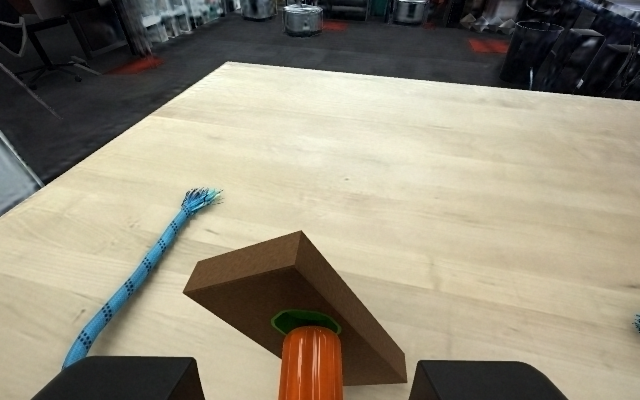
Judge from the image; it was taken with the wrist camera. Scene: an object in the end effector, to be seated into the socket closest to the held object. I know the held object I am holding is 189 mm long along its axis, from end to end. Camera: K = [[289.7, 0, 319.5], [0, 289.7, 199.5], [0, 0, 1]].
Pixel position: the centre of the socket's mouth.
(305, 326)

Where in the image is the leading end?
(312, 333)

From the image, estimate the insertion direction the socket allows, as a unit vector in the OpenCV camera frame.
[0.10, -0.67, 0.73]

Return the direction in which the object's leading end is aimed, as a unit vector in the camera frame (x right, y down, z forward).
[0.01, -0.69, 0.72]

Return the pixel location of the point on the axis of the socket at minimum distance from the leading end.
(305, 332)

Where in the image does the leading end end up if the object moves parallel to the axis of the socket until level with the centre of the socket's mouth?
(313, 327)

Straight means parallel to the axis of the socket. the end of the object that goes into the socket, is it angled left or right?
left

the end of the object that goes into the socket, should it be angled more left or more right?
right
